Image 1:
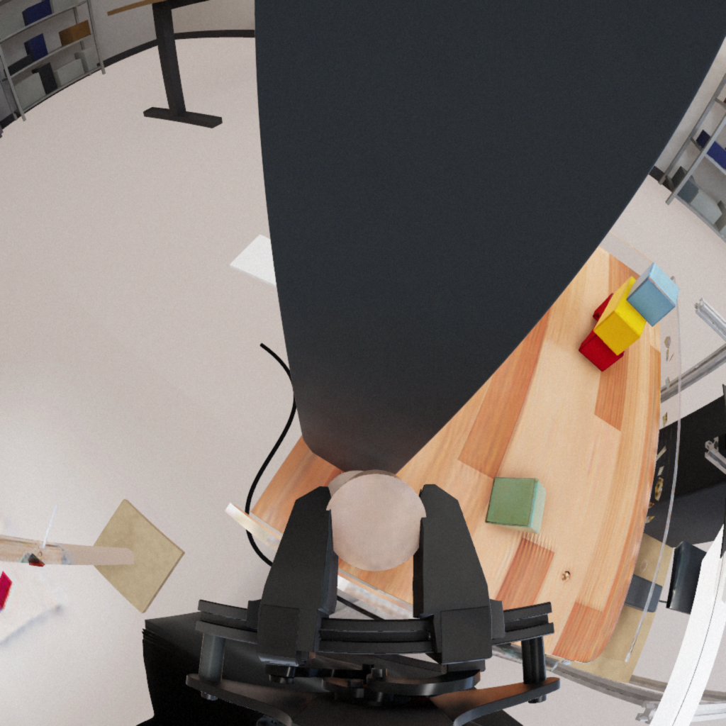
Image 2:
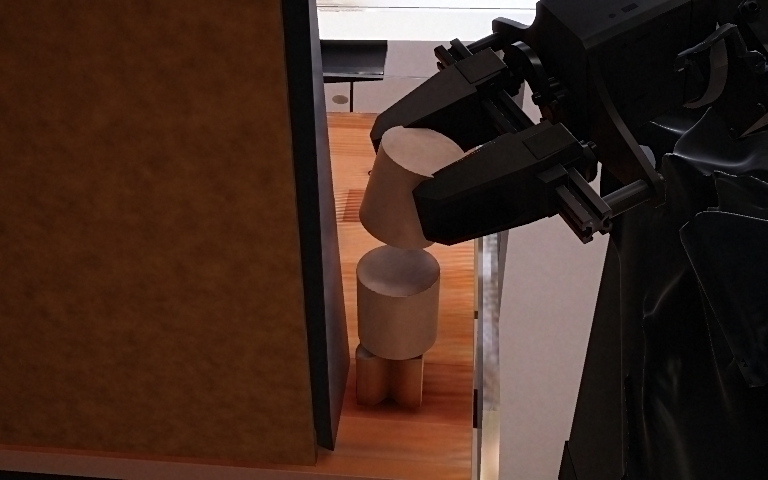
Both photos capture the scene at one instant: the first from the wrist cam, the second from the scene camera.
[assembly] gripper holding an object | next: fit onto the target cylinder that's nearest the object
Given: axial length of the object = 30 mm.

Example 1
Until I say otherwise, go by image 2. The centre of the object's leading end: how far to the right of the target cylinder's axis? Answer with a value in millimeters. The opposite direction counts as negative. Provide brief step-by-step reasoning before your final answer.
Leading end at x=399, y=222, target cylinder at x=398, y=268
Gap along the axis ≈ 16.0 mm
Pushed straight on, it lands at x=398, y=258
Its miss has a component of 0.3 px right
Scale that way ≈ 2.86 px/mm
Offset = 0.3 / 2.86 = 0.1 mm
Answer: +0.1

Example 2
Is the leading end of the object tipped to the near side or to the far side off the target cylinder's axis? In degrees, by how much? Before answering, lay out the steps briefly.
Leading end at x=399, y=222
20 mm back along its center line: x=415, y=175
If it were straight, that would be at x=400, y=172
The difference has a component of 0.9 px to the near side
At about 1.65 px/mm, that's 0.9 / 1.65 = 0.5 mm
Its back end leans asin(0.5 / 20) = 1° that way, so its leading end points to the far side
Answer: 1° to the far side

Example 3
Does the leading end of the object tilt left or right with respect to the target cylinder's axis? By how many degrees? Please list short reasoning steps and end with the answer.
Leading end at x=399, y=222
20 mm back along its center line: x=415, y=175
If it were straight, that would be at x=400, y=172
The difference has a component of 15.8 px right
At about 3.06 px/mm, that's 15.8 / 3.06 = 5.2 mm
Its back end leans asin(5.2 / 20) = 15° that way, so its leading end points left
Answer: 15° left

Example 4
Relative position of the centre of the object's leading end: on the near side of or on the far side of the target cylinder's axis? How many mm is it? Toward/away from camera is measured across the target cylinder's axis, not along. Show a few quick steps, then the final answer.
Leading end at x=399, y=222, target cylinder at x=398, y=268
Gap along the axis ≈ 16.0 mm
Pushed straight on, it lands at x=398, y=258
Its miss has a component of 10.0 px to the far side
Scale that way ≈ 1.78 px/mm
Offset = 10.0 / 1.78 = 5.6 mm
Answer: 5.6 mm to the far side

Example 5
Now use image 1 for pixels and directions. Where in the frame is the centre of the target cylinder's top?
x=357, y=505

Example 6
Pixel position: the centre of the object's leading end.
x=375, y=508

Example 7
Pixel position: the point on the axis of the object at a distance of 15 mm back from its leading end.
x=375, y=515

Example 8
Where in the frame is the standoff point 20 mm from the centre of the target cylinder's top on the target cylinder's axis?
x=362, y=500

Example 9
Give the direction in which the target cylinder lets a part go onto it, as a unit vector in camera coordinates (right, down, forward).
[-0.11, 0.46, 0.88]

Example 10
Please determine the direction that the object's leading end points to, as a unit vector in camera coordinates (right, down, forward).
[0.03, 0.26, 0.97]

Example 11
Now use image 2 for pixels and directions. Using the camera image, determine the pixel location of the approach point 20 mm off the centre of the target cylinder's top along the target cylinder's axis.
x=399, y=222

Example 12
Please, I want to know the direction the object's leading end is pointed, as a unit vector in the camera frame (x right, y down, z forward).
[-0.26, 0.75, 0.61]

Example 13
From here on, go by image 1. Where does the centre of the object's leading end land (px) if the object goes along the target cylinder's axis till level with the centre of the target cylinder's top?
x=369, y=511
